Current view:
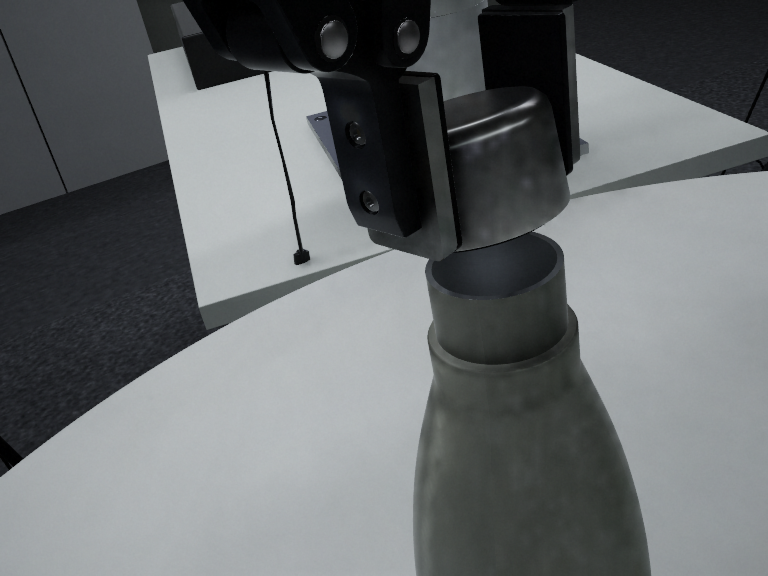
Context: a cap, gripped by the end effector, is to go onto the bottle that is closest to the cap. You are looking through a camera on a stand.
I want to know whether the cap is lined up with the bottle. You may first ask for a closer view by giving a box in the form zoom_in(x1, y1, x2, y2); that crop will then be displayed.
zoom_in(350, 80, 700, 430)
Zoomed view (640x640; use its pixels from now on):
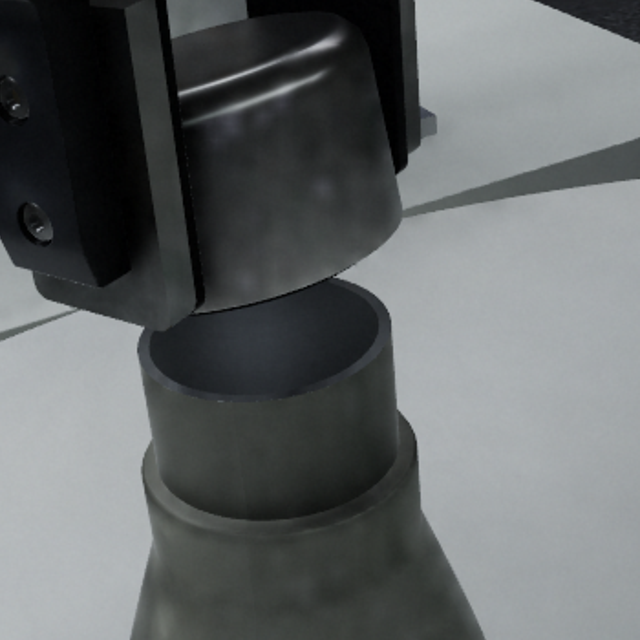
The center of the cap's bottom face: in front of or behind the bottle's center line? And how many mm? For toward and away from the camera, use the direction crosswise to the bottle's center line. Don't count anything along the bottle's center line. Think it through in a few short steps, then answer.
Lower end at [247, 258], bottle at [262, 332]
Gap along the axis ≈ 9.2 mm
Pushed straight on, it lands at [255, 322]
Its miss has a component of 10.9 px away from the viewer
Scale that way ≈ 3.87 px/mm
Offset = 10.9 / 3.87 = 2.8 mm
Answer: Behind, 2.8 mm
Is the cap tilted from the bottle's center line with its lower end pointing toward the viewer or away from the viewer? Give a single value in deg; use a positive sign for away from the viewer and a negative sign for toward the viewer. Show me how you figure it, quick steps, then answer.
If it were straight, the cap would be seen about 63° from end-on
It's seen about 71° from end-on
Its rear end leans 71 - 63 = 8° away from the viewer, so its lower end points toward the viewer
Answer: -8
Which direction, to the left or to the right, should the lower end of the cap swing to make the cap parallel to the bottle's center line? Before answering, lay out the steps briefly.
Lower end at [247, 258]
20 mm back along its center line: [208, 105]
If it were straight, that would be at [229, 108]
The difference has a component of 20.8 px to the left
At about 8.46 px/mm, that's 20.8 / 8.46 = 2.5 mm
Its rear end leans asin(2.5 / 20) = 7° that way, so its lower end points to the right
Answer: Left
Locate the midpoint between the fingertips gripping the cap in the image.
[238, 238]
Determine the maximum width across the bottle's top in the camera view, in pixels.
257 px
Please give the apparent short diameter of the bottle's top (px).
126 px
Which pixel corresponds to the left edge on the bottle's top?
[135, 348]
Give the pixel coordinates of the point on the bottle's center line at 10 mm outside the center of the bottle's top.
[253, 262]
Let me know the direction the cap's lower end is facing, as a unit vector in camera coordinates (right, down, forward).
[0.29, 0.89, 0.36]
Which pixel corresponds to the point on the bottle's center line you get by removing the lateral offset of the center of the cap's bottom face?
[254, 267]
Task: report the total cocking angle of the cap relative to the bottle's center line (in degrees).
11°
